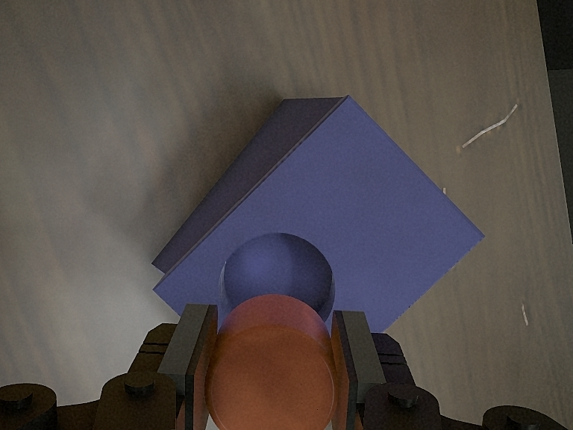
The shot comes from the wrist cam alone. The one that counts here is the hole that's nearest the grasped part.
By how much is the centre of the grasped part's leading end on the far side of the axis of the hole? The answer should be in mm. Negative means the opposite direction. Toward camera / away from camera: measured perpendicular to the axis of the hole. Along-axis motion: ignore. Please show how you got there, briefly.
Leading end at [273, 350], hole at [276, 290]
Gap along the axis ≈ 31.0 mm
Pushed straight in, it lands at [276, 313]
Its miss has a component of 23.4 px away from the camera
Scale that way ≈ 3.49 px/mm
Offset = 23.4 / 3.49 = 6.7 mm
Final answer: 6.7
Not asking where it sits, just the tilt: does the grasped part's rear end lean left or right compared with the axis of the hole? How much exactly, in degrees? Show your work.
Leading end at [273, 350]
20 mm back along its center line: [271, 383]
If it were straight, that would be at [271, 382]
The difference has a component of 1.0 px right
At about 4.85 px/mm, that's 1.0 / 4.85 = 0.2 mm
Its rear end leans asin(0.2 / 20) = 1° that way, so its leading end points left
Final answer: 1 deg right
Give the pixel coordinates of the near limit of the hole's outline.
[281, 232]
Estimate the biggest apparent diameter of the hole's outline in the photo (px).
117
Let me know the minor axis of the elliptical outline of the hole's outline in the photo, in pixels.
113
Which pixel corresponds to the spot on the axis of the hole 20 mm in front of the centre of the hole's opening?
[275, 309]
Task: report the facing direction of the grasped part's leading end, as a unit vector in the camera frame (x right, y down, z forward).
[0.00, -0.15, 0.99]
